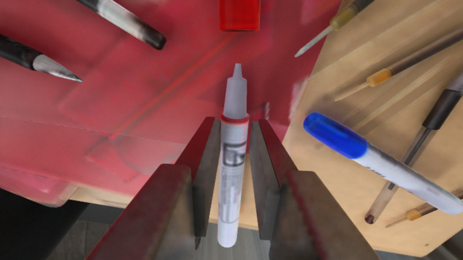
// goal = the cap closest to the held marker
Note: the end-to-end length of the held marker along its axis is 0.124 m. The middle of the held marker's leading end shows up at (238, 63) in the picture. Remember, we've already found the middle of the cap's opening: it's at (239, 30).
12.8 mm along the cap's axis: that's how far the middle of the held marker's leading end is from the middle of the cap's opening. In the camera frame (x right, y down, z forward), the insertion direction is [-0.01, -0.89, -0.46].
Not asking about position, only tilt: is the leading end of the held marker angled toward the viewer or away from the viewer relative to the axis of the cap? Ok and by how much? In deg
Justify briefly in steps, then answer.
Leading end at (238, 63)
50 mm back along its center line: (231, 156)
If it were straight, that would be at (237, 155)
The difference has a component of 1.5 px toward the viewer
At about 1.03 px/mm, that's 1.5 / 1.03 = 1.5 mm
Its back end leans asin(1.5 / 50) = 2° that way, so its leading end points away from the viewer
So: Away, 2°
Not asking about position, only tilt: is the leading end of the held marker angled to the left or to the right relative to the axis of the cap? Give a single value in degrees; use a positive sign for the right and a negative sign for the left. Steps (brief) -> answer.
Leading end at (238, 63)
50 mm back along its center line: (231, 156)
If it were straight, that would be at (237, 155)
The difference has a component of 5.9 px to the left
At about 1.75 px/mm, that's 5.9 / 1.75 = 3.4 mm
Its back end leans asin(3.4 / 50) = 4° that way, so its leading end points to the right
So: 4
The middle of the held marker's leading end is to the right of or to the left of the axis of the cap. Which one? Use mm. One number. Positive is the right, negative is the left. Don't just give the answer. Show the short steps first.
Leading end at (238, 63), cap at (239, 30)
Gap along the axis ≈ 12.8 mm
Pushed straight in, it lands at (238, 30)
Its miss has a component of 0.5 px to the left
Scale that way ≈ 2.45 px/mm
Offset = 0.5 / 2.45 = 0.2 mm
So: -0.2
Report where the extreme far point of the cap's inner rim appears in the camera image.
(239, 31)
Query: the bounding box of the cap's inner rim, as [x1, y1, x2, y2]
[222, 30, 256, 31]
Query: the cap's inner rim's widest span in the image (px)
34 px
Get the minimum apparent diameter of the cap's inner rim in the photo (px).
1 px
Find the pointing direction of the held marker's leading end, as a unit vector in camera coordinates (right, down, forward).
[0.06, -0.90, -0.43]
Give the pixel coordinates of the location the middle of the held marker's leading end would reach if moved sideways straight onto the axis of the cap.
(238, 64)
